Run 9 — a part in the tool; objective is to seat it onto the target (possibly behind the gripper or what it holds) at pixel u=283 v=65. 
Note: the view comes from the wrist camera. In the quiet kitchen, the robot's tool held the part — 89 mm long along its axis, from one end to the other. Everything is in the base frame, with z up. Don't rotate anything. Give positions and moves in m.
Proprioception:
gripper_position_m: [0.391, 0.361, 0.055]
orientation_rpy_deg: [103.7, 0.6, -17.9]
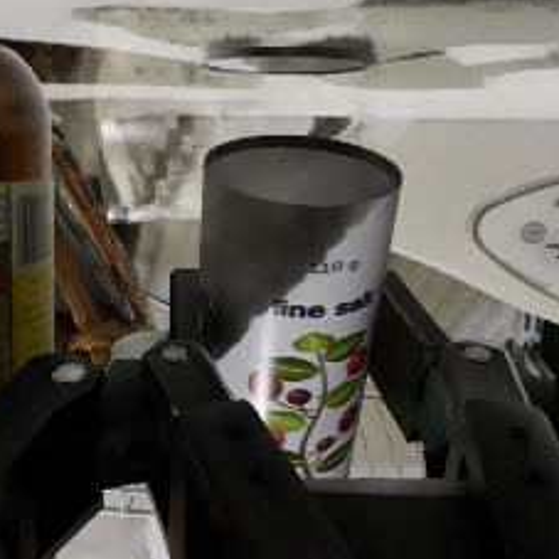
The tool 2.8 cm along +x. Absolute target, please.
[0.419, 0.361, 0.055]
